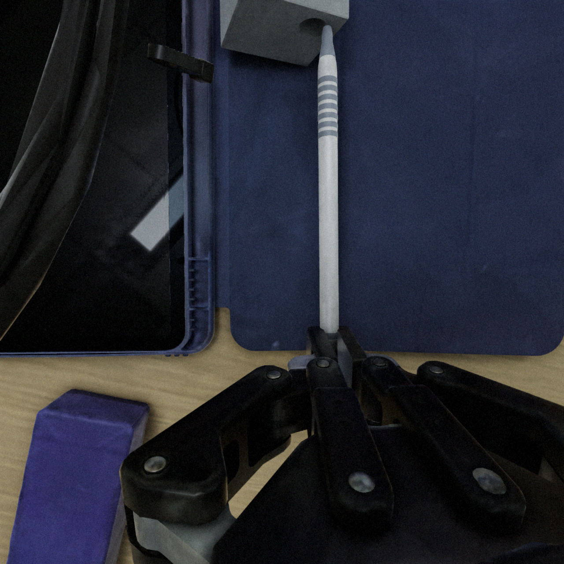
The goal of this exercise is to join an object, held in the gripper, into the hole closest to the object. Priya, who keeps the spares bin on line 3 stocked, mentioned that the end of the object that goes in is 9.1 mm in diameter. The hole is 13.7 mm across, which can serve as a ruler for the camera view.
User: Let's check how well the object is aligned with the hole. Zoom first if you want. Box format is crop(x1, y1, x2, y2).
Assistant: crop(240, 0, 350, 110)
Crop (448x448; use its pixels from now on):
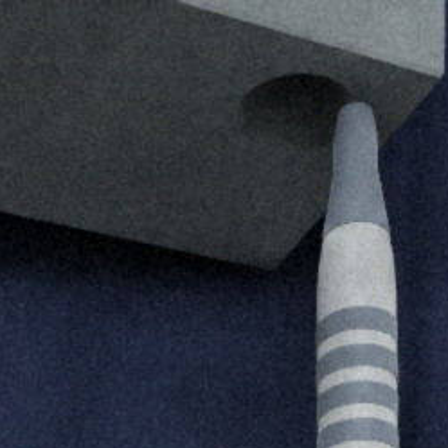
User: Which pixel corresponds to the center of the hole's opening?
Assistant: [295, 114]
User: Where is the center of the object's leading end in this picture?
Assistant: [354, 108]
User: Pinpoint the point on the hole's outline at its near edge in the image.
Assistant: [294, 73]
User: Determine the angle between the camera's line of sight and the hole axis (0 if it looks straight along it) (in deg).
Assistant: 58°
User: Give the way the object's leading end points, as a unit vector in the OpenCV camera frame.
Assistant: [-0.02, -1.00, -0.04]
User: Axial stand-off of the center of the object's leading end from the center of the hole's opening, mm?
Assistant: 2.0 mm
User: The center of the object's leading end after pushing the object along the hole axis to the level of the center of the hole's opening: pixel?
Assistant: [355, 89]
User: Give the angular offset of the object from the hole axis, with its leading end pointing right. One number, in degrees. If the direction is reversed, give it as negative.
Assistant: -1
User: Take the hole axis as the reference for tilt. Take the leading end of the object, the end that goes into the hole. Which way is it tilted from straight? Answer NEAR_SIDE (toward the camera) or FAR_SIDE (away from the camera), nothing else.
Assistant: FAR_SIDE
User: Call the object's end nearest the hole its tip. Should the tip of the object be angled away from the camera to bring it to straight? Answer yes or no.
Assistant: no
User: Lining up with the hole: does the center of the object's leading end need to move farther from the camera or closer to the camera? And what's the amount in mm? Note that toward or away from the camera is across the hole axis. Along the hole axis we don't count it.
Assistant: farther, 3.4 mm
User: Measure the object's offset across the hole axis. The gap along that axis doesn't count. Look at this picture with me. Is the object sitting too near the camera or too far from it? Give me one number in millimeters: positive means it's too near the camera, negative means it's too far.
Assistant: +3.4 mm
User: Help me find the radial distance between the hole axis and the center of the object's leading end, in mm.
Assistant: 7.5 mm
